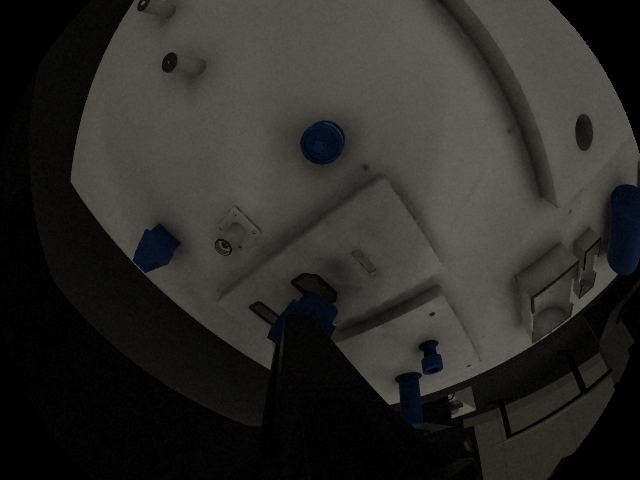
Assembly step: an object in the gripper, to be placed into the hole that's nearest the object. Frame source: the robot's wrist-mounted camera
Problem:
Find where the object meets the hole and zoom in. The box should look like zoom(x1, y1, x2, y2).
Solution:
zoom(270, 250, 370, 350)
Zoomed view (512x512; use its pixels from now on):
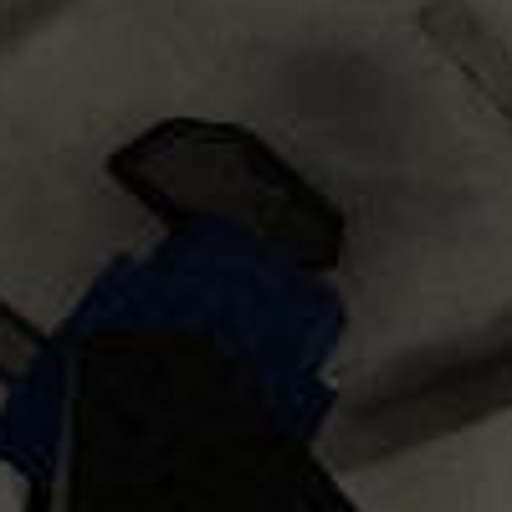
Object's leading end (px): (262, 273)
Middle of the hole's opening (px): (237, 206)
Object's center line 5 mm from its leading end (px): (238, 309)
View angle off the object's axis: 51 degrees
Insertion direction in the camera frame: [0.12, -0.52, 0.85]
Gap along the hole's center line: 0.5 cm
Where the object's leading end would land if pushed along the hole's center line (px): (269, 232)
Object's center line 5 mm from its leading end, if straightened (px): (255, 314)
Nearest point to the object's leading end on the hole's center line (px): (229, 247)
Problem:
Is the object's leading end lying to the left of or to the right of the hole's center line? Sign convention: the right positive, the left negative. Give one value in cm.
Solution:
0.3
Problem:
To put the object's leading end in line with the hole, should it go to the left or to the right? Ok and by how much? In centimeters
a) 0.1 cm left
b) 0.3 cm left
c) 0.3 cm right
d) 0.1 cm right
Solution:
b
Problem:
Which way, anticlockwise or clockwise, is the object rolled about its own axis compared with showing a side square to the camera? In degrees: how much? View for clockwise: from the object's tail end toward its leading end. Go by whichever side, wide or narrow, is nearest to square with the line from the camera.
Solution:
1 degree clockwise
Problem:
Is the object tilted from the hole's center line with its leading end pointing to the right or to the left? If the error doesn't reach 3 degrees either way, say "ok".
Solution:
Right
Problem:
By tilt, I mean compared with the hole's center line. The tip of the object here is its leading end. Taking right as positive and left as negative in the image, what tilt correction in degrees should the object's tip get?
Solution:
-18°
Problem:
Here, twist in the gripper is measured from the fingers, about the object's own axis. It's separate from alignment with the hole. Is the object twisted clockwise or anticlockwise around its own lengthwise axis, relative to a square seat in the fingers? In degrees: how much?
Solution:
2 degrees clockwise
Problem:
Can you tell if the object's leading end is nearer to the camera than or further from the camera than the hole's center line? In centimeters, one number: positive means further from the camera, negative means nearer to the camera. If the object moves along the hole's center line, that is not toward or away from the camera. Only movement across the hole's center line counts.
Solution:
0.3
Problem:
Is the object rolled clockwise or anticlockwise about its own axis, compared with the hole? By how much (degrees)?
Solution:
24 degrees anticlockwise
